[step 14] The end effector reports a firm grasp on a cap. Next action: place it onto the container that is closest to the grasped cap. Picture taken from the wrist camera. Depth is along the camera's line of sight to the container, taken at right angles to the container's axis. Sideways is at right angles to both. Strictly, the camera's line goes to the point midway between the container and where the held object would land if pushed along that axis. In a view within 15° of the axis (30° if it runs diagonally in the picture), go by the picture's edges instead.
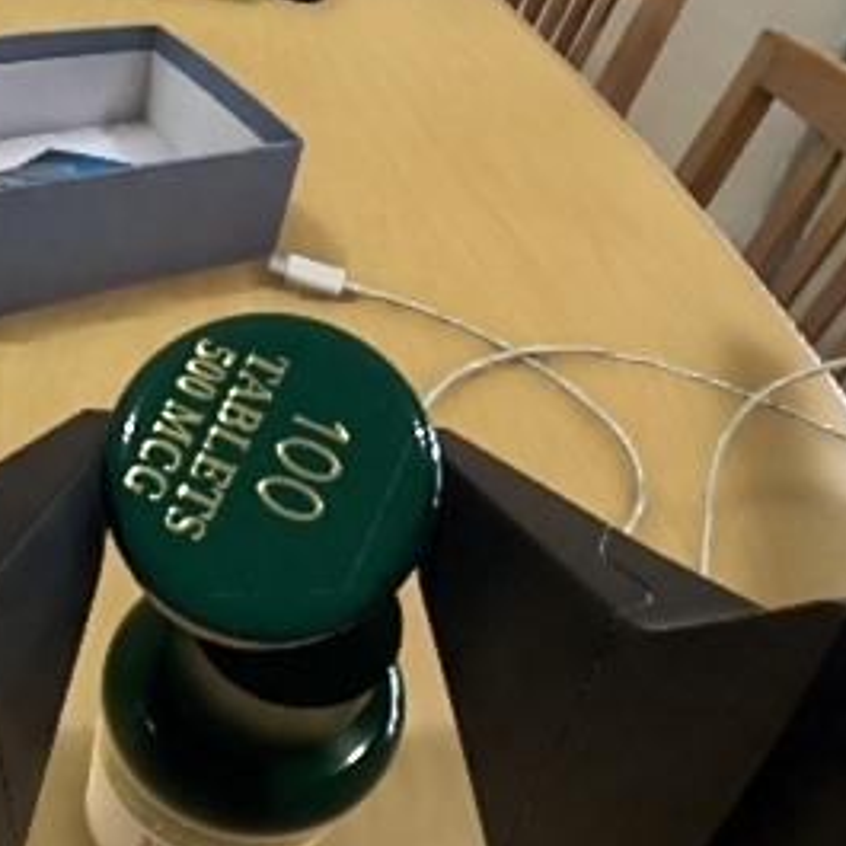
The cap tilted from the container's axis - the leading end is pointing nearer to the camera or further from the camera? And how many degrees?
26 degrees further
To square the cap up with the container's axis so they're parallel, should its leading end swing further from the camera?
No
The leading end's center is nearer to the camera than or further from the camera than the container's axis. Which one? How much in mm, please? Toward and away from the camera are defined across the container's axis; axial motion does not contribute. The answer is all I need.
6 mm further
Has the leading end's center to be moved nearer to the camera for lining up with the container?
Yes
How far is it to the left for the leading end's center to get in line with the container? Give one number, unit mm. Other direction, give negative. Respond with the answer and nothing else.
-10
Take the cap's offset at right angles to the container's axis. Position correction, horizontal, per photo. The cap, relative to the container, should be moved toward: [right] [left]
Right
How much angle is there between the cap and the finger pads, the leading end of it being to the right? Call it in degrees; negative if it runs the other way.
0
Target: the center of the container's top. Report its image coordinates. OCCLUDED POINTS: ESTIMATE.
(298, 607)
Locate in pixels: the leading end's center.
(261, 500)
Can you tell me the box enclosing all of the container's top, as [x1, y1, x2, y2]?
[187, 518, 404, 709]
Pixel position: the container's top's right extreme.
(402, 647)
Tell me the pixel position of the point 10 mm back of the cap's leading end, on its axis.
(268, 482)
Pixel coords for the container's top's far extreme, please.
(328, 526)
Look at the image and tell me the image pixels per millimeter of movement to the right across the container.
7.2
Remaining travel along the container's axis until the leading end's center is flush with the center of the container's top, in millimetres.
12 mm
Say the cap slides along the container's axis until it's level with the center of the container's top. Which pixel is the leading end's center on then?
(244, 550)
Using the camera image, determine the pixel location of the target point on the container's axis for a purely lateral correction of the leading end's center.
(320, 561)
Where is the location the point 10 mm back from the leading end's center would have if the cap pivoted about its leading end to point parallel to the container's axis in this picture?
(278, 452)
